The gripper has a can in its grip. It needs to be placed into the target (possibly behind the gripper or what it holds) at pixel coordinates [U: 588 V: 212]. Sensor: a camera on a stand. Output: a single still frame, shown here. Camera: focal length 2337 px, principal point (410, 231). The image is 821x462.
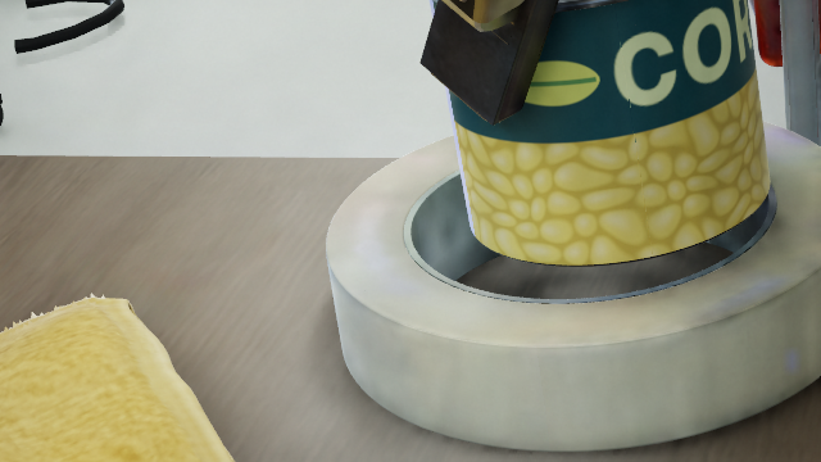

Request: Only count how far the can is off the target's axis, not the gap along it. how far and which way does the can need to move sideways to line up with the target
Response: 7 mm left

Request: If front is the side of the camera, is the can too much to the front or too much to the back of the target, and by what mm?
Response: Too much to the front, 4 mm.

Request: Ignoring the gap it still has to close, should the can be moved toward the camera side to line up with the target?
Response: No

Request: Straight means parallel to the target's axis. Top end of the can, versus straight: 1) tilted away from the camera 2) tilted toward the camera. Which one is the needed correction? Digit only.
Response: 2

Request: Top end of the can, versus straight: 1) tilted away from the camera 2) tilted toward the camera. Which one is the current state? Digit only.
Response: 1

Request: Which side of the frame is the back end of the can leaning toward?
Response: Left
